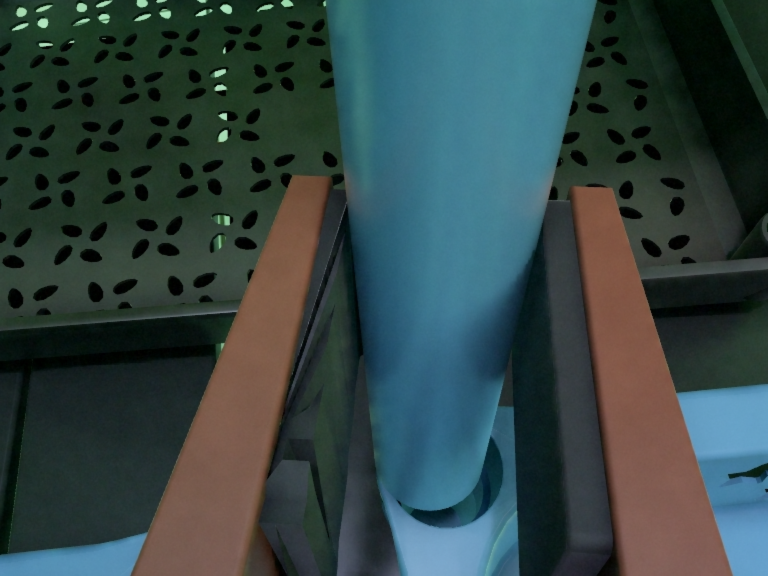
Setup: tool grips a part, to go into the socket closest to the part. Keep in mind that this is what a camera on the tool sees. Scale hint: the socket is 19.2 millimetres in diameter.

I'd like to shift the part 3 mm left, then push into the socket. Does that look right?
Not yet. That move goes the wrong way. Tilt the part's tail end 12° down in the image, pivoting on its leading end. Shift the part 3 mm right. Then slide it straight in.
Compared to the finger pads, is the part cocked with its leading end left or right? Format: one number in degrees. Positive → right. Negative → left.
0
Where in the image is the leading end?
(428, 461)
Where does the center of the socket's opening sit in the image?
(444, 466)
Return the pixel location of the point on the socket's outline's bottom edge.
(447, 527)
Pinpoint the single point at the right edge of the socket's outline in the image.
(502, 466)
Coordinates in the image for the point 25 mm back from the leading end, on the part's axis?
(433, 378)
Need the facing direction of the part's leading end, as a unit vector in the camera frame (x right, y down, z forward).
[0.02, 0.65, 0.76]
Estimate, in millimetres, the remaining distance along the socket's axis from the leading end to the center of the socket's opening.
Unclear from nearly end-on: probably 0 to 10 mm. A side view would help.
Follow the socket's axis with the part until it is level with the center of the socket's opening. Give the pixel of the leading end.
(427, 465)
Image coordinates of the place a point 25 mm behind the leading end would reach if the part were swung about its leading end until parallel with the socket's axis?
(431, 414)
